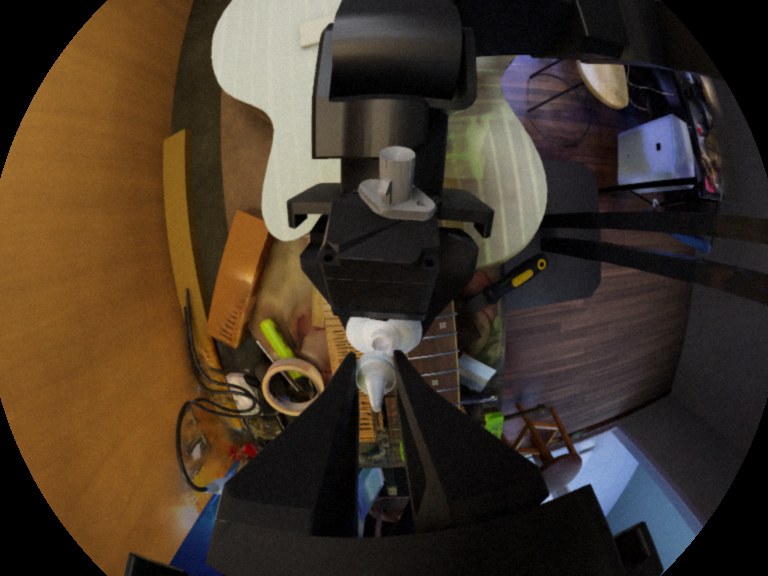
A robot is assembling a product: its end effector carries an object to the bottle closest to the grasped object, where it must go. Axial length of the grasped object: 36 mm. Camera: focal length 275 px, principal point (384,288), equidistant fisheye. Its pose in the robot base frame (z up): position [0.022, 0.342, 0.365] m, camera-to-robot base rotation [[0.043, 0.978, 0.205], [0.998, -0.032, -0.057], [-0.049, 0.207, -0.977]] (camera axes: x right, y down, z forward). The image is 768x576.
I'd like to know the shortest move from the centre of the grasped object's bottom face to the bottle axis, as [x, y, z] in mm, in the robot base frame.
[2.2, 0.2, 0.0]
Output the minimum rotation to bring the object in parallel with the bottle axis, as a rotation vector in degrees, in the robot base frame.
[5, 8, 0]
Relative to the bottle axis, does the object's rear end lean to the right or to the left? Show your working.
Leading end at (375,368)
30 mm back along its center line: (376,401)
If it were straight, that would be at (368,412)
The difference has a component of 6.1 px to the right
At about 3.12 px/mm, that's 6.1 / 3.12 = 2.0 mm
Its rear end leans asin(2.0 / 30) = 4° that way, so its leading end points to the left
So: Right
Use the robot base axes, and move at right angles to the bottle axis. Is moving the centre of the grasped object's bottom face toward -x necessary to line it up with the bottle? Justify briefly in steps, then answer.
Move to the right ≈ 0.7 mm, along [0.19, 0.98, 0.00]
Move further from the camera ≈ 2.2 mm, along [0.98, -0.19, 0.00]
x: 0.7 × 0.19 + 2.2 × 0.98 = 2.3 mm
So: No
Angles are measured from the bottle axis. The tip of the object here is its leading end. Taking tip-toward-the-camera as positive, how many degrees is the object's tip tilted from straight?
-9 degrees
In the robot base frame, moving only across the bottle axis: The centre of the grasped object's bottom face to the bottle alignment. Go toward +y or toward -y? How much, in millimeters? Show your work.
Move to the right ≈ 0.7 mm, along [0.19, 0.98, 0.00]
Move further from the camera ≈ 2.2 mm, along [0.98, -0.19, 0.00]
y: 0.7 × 0.98 + 2.2 × -0.19 = 0.3 mm
So: 0.3 mm +y
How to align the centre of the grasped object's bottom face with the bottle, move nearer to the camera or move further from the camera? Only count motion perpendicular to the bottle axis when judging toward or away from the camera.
Further
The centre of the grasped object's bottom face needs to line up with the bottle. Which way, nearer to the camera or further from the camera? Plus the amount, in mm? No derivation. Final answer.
2.2 mm further
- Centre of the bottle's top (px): (380,344)
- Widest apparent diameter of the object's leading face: 39 px
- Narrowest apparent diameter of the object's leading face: 36 px
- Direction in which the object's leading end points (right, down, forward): [-0.04, -0.06, 1.00]
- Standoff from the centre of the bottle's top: 30.4 mm
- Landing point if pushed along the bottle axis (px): (380,341)
